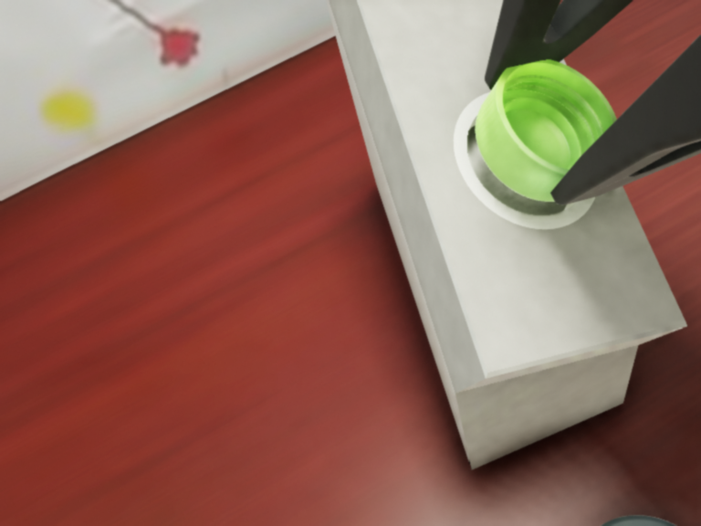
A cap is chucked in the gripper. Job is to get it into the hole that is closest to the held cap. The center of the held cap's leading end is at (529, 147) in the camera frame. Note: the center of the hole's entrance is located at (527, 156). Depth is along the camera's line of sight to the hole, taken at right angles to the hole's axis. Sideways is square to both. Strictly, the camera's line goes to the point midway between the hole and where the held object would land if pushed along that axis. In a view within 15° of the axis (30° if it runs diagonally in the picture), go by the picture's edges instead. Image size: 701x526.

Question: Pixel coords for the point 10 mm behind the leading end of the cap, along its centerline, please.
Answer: (553, 122)
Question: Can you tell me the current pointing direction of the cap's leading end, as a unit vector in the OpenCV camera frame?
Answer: [-0.25, 0.39, 0.88]
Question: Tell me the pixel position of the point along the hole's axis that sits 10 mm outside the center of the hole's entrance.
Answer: (547, 133)
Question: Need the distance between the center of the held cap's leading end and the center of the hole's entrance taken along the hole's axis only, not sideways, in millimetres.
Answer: 4
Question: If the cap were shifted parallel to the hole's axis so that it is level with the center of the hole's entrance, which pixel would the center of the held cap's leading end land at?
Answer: (521, 157)
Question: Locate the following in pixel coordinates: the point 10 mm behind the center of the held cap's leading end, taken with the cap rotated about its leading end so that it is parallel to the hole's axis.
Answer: (550, 122)
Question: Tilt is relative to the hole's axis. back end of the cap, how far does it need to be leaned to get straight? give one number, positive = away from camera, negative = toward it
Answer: -4°
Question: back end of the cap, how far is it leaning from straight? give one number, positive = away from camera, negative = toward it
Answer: +4°
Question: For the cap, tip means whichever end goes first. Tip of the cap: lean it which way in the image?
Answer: Right
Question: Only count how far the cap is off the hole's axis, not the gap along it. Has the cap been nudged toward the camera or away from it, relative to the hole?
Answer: Toward it
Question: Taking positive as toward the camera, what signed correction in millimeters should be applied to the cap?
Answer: -1 mm
